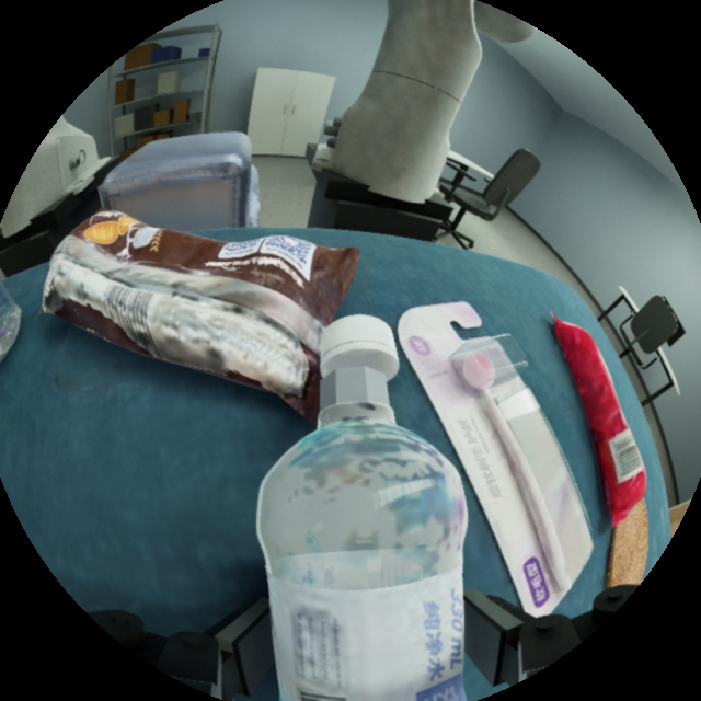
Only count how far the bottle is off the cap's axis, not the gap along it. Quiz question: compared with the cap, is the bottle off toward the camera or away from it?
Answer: Toward it
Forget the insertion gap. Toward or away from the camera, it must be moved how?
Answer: Away from the camera
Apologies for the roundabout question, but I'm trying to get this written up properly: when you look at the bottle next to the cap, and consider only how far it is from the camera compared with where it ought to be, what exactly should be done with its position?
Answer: Move it farther from the camera
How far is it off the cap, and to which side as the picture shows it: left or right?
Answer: 3 mm to the left
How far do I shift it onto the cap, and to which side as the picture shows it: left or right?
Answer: 3 mm to the right
